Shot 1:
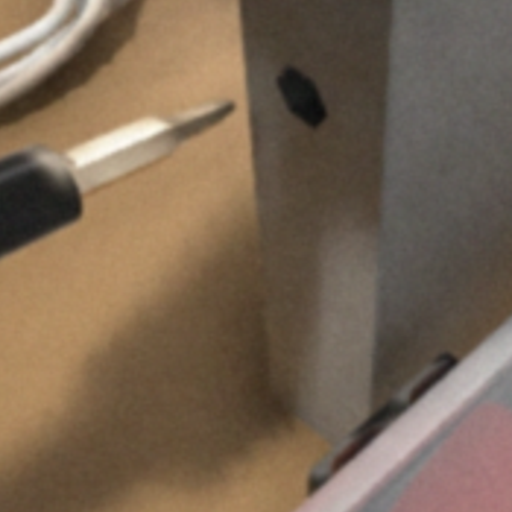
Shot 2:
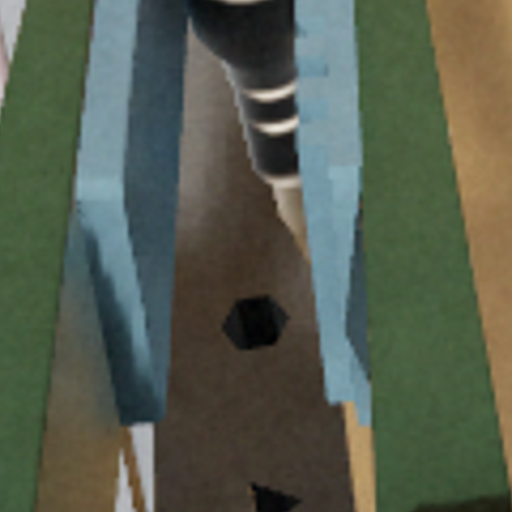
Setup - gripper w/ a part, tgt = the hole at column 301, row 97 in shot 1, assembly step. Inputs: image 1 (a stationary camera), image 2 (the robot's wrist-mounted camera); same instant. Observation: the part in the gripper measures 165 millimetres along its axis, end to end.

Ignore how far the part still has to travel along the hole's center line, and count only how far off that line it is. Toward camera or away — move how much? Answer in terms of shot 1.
6.8 mm toward the camera.

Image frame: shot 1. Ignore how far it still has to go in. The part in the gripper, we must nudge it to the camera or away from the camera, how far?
To the camera, 6.8 mm.

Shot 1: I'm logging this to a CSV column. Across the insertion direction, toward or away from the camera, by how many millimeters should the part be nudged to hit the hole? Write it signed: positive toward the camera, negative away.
6.8

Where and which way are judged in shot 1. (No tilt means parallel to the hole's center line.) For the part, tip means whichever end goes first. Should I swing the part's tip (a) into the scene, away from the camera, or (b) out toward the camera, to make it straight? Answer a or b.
b

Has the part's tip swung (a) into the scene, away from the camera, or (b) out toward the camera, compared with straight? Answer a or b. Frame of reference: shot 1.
a

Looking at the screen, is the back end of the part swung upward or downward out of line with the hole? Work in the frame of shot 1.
upward

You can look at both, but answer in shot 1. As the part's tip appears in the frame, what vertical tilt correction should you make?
Tip tilted up

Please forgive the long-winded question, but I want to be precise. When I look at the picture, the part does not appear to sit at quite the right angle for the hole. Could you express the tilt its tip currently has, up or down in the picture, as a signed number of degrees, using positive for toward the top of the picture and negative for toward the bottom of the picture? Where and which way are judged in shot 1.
-7.0°

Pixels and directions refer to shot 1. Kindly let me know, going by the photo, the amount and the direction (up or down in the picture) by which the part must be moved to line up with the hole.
Down, 2.8 mm

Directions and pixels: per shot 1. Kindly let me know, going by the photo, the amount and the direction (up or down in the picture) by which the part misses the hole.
Up, 2.8 mm
